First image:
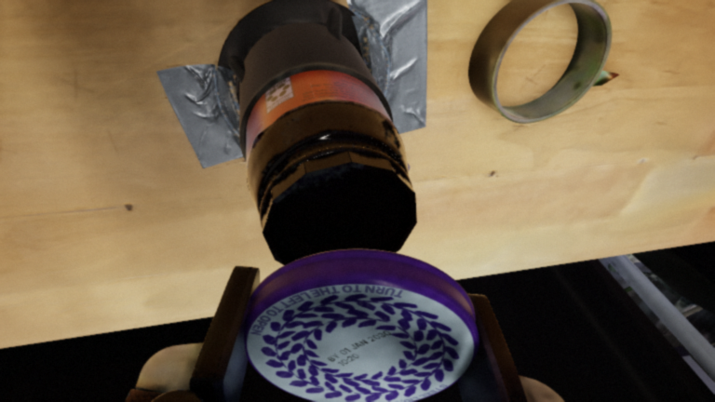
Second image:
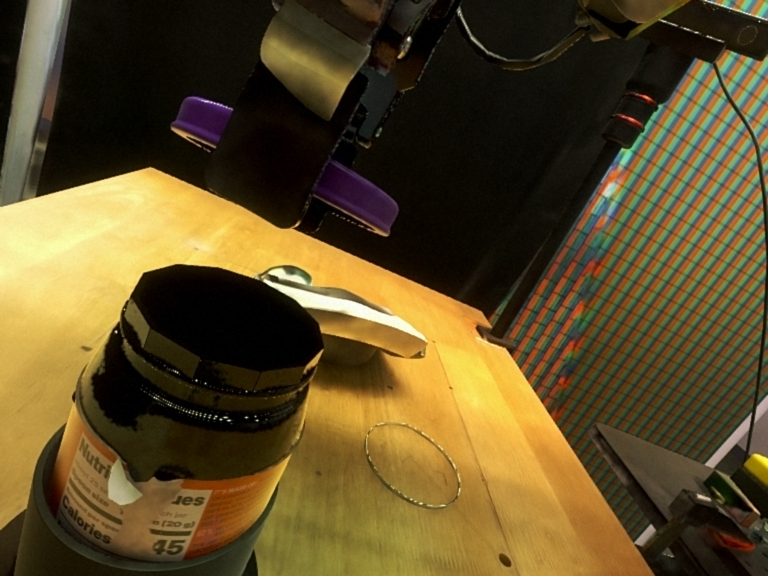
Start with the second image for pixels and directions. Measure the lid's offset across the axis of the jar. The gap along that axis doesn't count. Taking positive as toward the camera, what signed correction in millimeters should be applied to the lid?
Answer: +2.8 mm

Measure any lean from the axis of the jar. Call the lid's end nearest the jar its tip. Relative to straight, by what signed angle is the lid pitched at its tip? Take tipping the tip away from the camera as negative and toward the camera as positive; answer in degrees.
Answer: +13°

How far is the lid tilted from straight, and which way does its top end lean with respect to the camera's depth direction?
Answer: 13 degrees, top end away from the camera

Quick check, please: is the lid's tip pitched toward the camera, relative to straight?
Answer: Yes

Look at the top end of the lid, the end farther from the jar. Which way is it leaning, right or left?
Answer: Right

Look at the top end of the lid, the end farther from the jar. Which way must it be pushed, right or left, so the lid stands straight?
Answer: Left
